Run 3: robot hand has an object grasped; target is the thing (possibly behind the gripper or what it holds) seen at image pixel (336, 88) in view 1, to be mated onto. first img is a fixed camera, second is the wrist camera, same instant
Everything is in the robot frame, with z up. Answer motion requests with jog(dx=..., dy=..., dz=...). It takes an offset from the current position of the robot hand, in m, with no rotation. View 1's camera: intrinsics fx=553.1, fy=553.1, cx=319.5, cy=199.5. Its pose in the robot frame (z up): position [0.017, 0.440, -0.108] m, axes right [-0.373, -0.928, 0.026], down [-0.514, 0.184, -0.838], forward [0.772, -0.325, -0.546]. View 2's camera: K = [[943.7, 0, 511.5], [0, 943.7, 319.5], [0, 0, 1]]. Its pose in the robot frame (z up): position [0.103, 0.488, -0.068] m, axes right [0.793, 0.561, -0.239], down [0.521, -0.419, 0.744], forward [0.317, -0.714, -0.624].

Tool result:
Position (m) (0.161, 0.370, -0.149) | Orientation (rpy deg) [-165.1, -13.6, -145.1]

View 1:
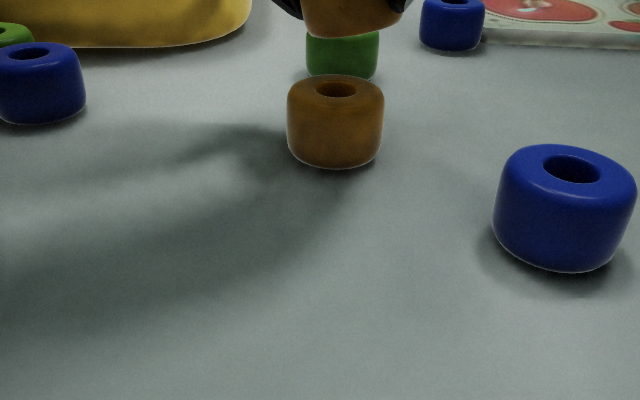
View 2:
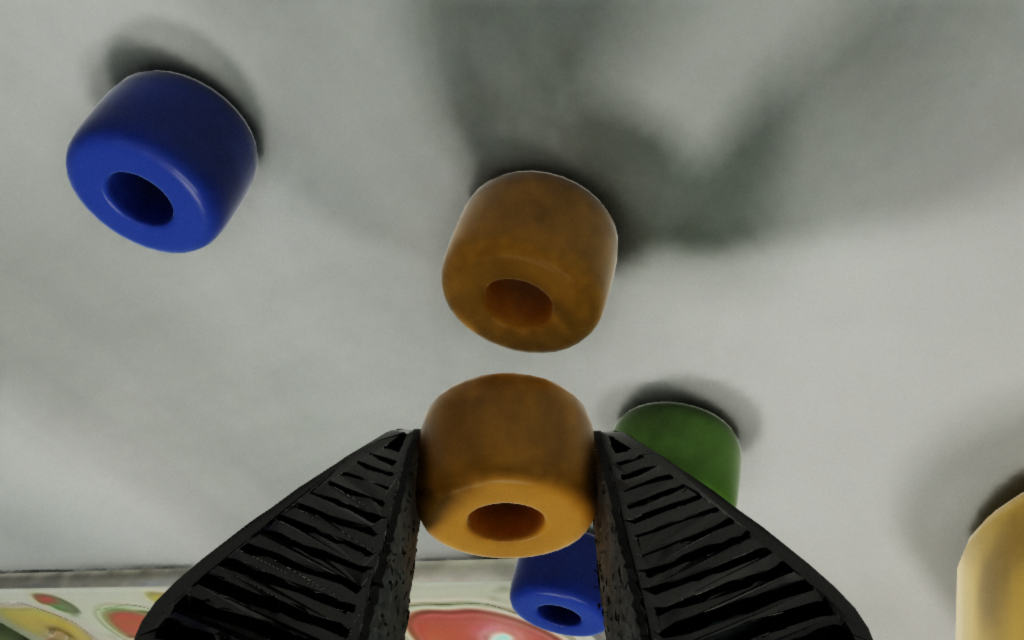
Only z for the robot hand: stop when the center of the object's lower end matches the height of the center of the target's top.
jog(dx=0.000, dy=0.000, dz=-0.014)
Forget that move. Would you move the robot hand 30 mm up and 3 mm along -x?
jog(dx=-0.003, dy=0.000, dz=0.030)
